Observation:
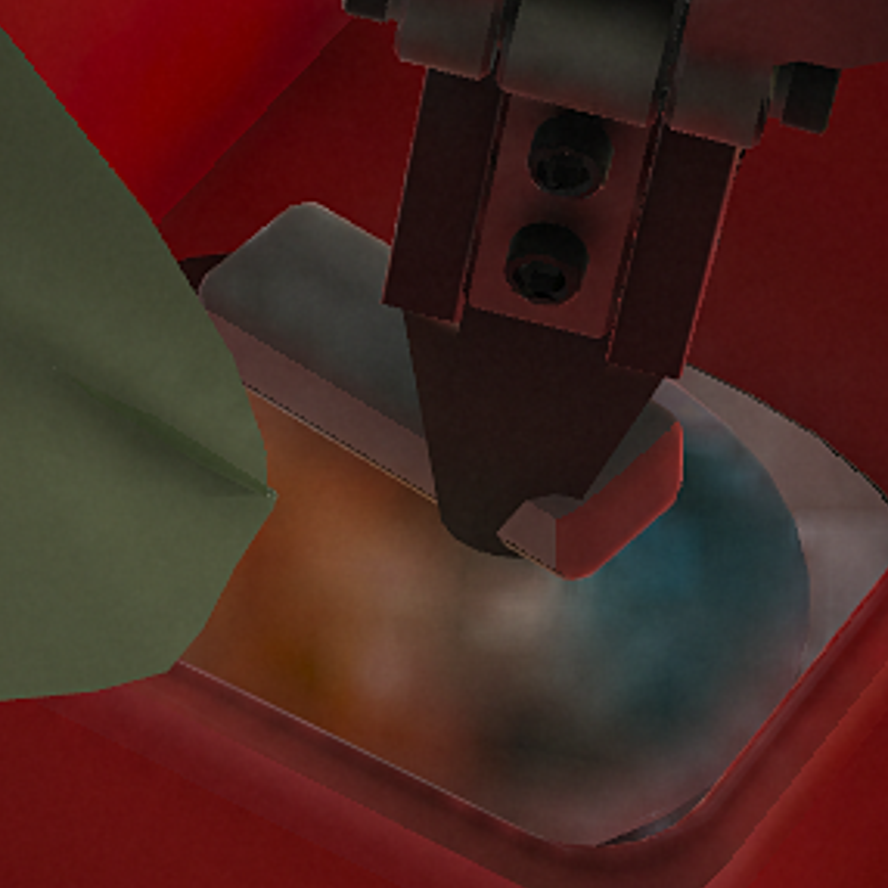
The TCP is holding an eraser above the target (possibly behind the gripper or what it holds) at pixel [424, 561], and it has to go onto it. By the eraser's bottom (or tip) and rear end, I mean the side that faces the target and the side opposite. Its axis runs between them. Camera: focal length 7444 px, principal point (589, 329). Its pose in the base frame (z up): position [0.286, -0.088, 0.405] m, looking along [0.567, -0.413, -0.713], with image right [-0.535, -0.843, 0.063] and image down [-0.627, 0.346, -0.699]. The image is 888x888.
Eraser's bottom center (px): (438, 434)
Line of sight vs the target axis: 43°
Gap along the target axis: 13 mm
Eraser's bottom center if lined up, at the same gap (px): (432, 436)

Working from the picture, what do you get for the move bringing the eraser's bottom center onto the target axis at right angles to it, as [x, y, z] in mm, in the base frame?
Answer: [0.0, 0.5, 0.0]

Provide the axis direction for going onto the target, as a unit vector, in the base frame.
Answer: [0.00, 0.00, -1.00]

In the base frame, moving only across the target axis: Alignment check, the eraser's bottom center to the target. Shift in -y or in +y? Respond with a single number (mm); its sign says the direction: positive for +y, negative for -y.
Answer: 0

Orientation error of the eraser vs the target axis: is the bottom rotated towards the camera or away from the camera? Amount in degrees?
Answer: Towards, 1°

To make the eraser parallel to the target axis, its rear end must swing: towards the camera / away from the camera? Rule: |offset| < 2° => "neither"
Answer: neither

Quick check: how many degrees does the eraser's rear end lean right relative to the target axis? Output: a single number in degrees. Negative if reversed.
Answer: -3
